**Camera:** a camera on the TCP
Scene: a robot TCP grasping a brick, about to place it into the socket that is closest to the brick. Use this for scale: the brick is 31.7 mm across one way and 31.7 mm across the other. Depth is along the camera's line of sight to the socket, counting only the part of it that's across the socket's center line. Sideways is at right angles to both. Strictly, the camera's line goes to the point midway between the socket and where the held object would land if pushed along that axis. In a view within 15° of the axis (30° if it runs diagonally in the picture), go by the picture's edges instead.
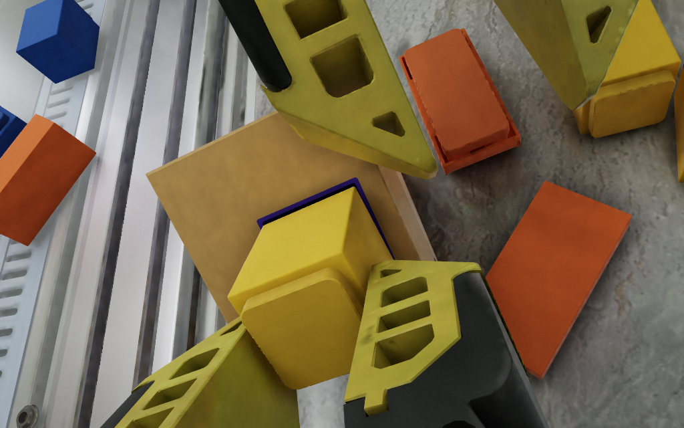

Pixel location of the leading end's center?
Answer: [331, 248]
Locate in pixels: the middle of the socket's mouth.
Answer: [329, 249]
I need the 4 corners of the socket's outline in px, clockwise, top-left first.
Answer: [261, 222], [354, 182], [398, 276], [306, 310]
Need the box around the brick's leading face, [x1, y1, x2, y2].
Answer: [262, 185, 400, 305]
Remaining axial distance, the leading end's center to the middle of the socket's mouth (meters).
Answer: 0.003 m
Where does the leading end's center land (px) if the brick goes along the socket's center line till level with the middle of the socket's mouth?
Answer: [333, 245]
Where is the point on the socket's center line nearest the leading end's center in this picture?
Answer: [327, 252]
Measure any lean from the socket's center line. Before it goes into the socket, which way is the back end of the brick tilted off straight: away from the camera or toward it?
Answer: The back end is tilted 7° away from the camera.
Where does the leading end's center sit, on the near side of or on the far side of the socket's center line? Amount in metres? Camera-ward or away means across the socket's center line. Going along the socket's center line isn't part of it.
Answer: 0.002 m to the near side
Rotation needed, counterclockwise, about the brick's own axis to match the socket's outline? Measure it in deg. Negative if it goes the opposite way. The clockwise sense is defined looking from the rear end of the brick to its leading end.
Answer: 0
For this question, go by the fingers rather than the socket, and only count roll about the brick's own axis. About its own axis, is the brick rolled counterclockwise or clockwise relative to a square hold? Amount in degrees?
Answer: 1° counterclockwise
